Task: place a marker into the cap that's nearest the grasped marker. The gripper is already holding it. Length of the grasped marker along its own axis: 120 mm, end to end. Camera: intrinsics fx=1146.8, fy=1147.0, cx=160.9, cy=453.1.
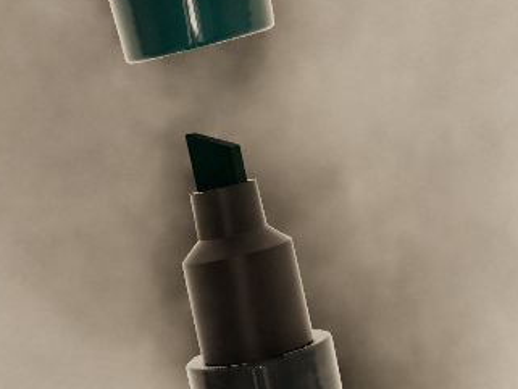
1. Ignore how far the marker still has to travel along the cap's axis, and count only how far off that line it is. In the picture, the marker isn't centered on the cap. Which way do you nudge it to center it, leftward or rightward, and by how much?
Rightward, 1.6 mm

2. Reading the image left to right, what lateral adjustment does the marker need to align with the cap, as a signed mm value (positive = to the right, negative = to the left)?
+1.6 mm

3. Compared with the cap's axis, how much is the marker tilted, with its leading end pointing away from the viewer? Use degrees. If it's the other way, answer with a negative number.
5.7

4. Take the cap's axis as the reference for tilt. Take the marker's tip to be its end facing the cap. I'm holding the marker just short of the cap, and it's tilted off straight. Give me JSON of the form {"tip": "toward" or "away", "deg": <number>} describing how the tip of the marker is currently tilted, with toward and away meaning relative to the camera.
{"tip": "away", "deg": 5.7}

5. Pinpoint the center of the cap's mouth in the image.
[200, 45]

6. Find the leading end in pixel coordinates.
[203, 130]

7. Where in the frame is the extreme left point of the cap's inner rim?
[139, 61]

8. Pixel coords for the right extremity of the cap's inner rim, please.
[262, 29]

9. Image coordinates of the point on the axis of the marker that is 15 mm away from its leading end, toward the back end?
[233, 268]

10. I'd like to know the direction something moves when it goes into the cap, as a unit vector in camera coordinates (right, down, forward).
[-0.23, -0.91, -0.34]

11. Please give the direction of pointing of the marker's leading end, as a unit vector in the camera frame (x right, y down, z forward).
[-0.23, -0.94, -0.24]

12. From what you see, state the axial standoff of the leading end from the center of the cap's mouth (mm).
8.2

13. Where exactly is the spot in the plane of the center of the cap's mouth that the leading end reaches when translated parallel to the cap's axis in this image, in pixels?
[185, 50]

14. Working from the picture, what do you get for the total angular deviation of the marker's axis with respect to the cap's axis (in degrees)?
5.7
